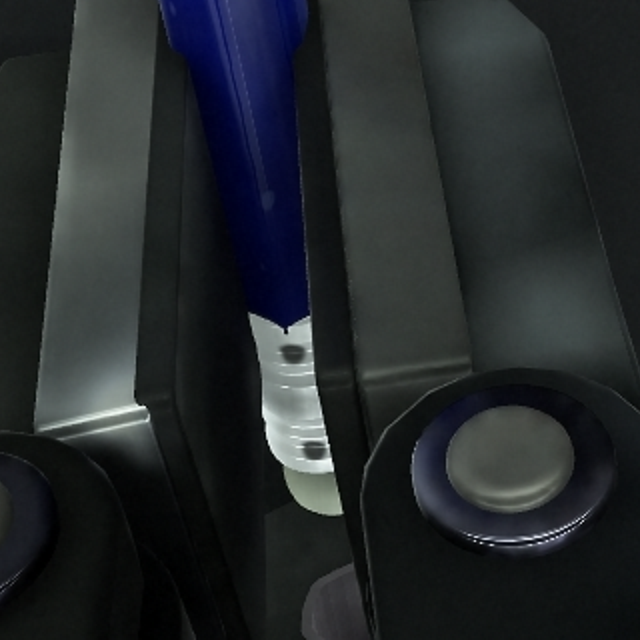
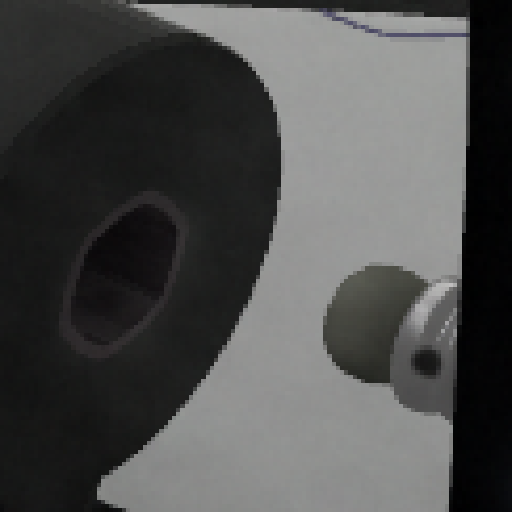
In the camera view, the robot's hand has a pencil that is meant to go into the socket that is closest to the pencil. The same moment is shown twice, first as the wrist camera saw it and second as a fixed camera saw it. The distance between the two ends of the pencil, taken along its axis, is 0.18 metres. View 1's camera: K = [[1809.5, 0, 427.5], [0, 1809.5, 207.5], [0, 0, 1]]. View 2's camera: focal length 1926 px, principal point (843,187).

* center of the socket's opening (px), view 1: (370,606)
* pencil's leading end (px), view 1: (339,497)
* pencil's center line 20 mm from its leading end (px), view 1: (286,247)
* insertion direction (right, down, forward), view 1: [0.13, 0.84, 0.52]
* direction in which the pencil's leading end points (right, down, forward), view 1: [0.12, 0.80, 0.59]
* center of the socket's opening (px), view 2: (125,275)
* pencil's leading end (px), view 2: (336,308)
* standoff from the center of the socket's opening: 12.6 mm
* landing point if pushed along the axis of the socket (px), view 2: (137,219)
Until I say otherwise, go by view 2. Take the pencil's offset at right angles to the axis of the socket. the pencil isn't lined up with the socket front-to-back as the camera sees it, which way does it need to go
back, away from the camera
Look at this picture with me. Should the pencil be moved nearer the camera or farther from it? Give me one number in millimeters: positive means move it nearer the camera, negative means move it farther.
-1.5 mm
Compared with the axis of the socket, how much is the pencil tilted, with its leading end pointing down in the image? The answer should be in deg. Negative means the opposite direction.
4
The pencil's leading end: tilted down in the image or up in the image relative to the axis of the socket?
down
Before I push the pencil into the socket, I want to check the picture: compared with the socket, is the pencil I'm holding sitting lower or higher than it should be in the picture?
higher
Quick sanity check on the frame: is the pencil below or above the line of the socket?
Above
